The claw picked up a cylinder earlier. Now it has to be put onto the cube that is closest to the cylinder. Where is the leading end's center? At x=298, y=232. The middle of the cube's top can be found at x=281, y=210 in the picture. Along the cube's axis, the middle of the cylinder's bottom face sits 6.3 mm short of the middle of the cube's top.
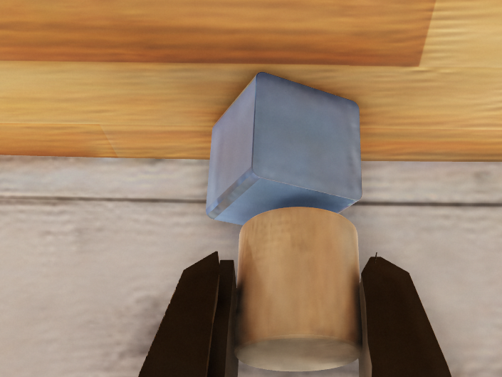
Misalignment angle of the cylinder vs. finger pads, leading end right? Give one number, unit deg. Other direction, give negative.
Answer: 0
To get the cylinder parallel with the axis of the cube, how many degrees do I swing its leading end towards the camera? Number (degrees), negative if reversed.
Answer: 5
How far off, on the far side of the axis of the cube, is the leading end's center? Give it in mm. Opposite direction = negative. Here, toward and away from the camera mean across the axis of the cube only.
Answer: -1.3
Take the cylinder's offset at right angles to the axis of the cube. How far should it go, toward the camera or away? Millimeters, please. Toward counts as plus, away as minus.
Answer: -1.3 mm
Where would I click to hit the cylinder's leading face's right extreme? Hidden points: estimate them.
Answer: x=357, y=232
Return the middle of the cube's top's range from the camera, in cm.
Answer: 16.4 cm
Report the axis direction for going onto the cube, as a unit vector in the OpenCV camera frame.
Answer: [-0.01, -0.90, 0.43]
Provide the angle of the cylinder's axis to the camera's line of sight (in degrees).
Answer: 64°
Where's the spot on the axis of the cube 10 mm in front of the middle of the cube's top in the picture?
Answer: x=280, y=248
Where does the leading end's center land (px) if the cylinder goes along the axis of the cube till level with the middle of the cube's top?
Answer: x=299, y=208
